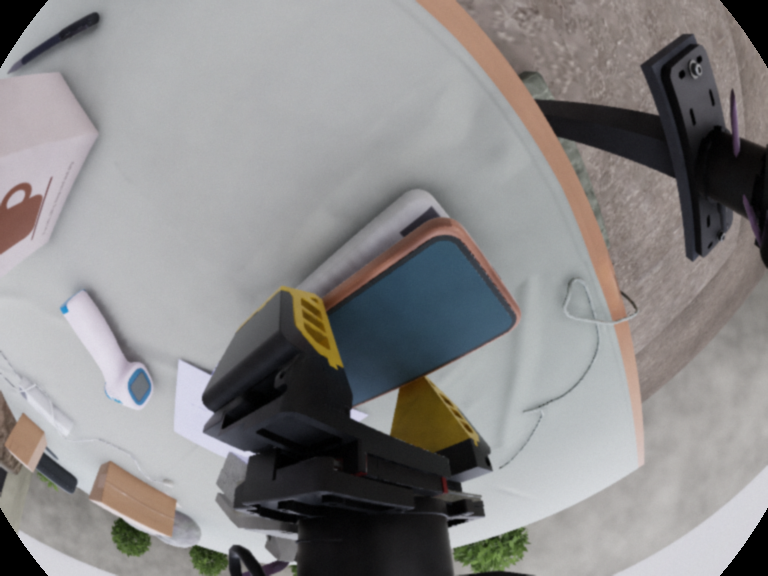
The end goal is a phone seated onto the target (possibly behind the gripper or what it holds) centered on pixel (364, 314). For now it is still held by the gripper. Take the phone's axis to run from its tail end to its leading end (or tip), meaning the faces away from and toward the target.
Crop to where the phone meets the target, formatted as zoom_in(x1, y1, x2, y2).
zoom_in(170, 50, 570, 450)
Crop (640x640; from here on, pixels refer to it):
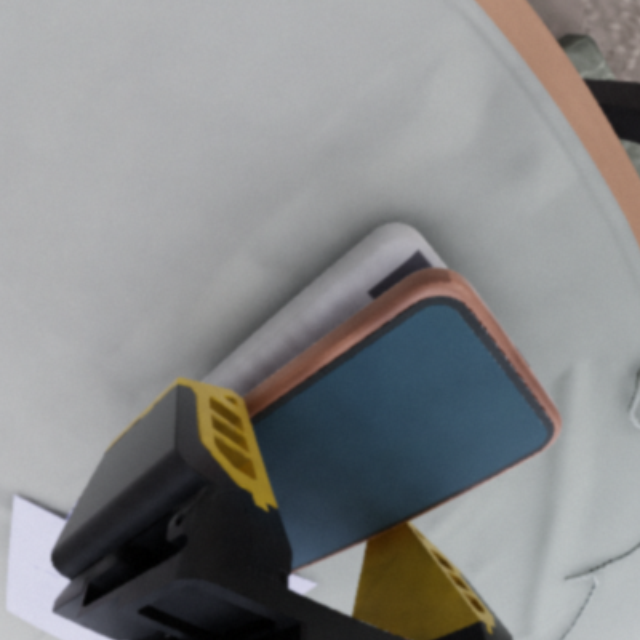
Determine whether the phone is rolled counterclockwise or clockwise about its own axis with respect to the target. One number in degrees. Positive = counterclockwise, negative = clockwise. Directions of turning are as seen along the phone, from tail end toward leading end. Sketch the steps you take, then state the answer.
Across its leading end, its midline runs from (183, 540) to (514, 345)
Matched to the target, that would run from (184, 541) to (513, 343)
So it's rolled about 0°
So: 0
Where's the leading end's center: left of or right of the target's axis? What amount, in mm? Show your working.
Leading end at (313, 467), target at (311, 422)
Gap along the axis ≈ 14.8 mm
Pushed straight on, it lands at (313, 440)
Its miss has a component of 1.5 px right
Scale that way ≈ 2.66 px/mm
Offset = 1.5 / 2.66 = 0.6 mm
So: Right, 0.6 mm
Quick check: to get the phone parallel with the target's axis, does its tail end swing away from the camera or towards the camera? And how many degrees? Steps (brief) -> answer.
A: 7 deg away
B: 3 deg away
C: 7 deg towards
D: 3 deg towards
If it were straight, the phone would be seen about 43° from end-on
It's seen about 50° from end-on
Its tail end leans 50 - 43 = 7° away from the camera, so its leading end points towards the camera
So: C
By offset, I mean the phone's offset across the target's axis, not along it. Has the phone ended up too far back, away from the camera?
Yes
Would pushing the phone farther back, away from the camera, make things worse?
Yes
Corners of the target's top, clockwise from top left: (138, 468), (410, 236), (512, 366), (249, 541)
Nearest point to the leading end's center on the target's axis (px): (312, 449)
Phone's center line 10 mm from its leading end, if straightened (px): (314, 487)
